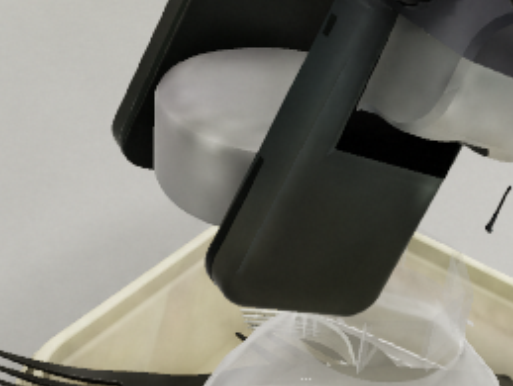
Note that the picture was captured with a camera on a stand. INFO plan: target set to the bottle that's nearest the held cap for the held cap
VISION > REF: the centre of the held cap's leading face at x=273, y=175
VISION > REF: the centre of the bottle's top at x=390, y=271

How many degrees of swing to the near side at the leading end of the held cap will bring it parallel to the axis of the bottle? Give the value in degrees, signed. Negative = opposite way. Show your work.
If it were straight, the held cap would be seen about 55° from end-on
It's seen about 58° from end-on
Its top leans 58 - 55 = 3° to the far side, so its leading end points to the near side
Answer: -3
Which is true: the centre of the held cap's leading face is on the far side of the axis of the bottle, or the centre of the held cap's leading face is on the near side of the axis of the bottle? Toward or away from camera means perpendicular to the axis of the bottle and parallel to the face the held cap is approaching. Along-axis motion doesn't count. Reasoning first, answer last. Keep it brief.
Leading end at x=273, y=175, bottle at x=390, y=271
Gap along the axis ≈ 12.3 mm
Pushed straight on, it lands at x=266, y=247
Its miss has a component of 7.6 px to the far side
Scale that way ≈ 4.62 px/mm
Offset = 7.6 / 4.62 = 1.6 mm
Answer: Far side
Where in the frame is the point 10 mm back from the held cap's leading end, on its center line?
x=279, y=107
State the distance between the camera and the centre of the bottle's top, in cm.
13.6 cm
